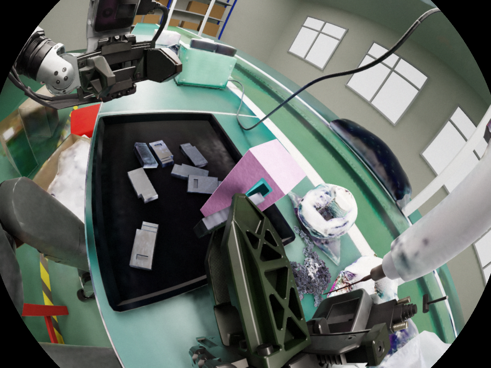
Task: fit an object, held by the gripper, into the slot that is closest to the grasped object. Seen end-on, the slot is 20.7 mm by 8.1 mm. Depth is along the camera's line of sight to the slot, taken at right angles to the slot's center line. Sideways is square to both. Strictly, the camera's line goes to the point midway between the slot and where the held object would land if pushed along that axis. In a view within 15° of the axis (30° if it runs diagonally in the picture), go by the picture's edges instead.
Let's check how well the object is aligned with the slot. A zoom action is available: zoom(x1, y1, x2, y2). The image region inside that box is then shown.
zoom(160, 150, 280, 270)
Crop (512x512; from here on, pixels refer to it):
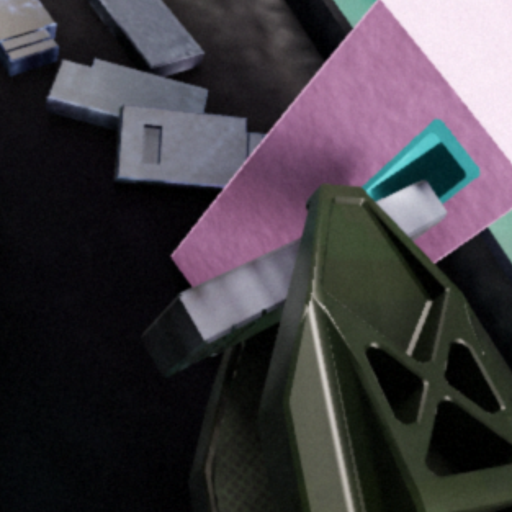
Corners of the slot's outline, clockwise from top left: (359, 196), (432, 130), (468, 175), (390, 236)
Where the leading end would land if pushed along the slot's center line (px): (418, 211)

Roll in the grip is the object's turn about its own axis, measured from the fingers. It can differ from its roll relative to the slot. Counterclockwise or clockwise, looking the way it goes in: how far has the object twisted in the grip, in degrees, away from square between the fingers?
clockwise, 5 degrees

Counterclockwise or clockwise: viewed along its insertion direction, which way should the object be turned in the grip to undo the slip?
It should be turned counterclockwise in the grip.
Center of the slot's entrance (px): (410, 186)
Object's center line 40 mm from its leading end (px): (176, 338)
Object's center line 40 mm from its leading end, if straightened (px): (198, 374)

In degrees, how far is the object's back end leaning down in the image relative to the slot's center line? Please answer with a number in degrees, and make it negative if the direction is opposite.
-7
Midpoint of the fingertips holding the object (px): (283, 237)
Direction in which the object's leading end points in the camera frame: [0.68, -0.27, 0.69]
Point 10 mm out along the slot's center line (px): (370, 215)
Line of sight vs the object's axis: 47 degrees
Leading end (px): (400, 225)
